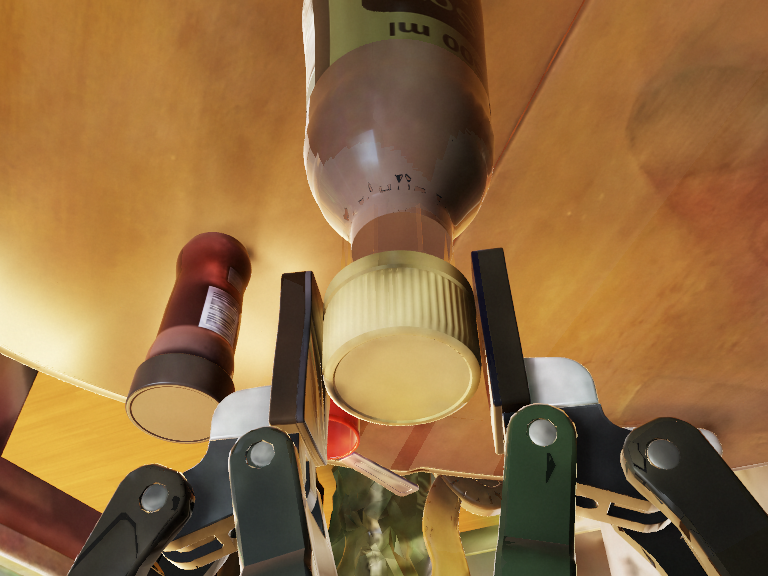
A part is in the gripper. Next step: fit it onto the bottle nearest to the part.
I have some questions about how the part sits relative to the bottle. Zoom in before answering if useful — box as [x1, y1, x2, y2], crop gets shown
[220, 150, 490, 420]
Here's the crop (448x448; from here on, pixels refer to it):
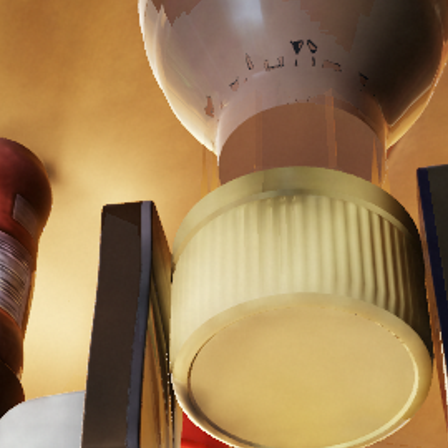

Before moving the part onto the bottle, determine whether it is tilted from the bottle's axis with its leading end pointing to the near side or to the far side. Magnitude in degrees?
near side, 1 degree

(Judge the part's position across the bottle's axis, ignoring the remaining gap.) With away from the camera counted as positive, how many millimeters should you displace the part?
2.8 mm

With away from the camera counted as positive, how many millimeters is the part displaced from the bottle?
-2.8 mm

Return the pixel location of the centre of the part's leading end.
[297, 261]

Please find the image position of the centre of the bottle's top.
[296, 237]

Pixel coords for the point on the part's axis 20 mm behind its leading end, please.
[300, 381]

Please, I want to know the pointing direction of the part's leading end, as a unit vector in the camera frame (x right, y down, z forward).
[0.00, -0.70, 0.72]

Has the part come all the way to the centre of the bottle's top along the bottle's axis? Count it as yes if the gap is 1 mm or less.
no

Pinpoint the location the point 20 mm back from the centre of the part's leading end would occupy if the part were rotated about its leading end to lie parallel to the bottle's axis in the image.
[299, 380]

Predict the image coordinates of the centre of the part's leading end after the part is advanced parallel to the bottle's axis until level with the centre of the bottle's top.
[296, 222]
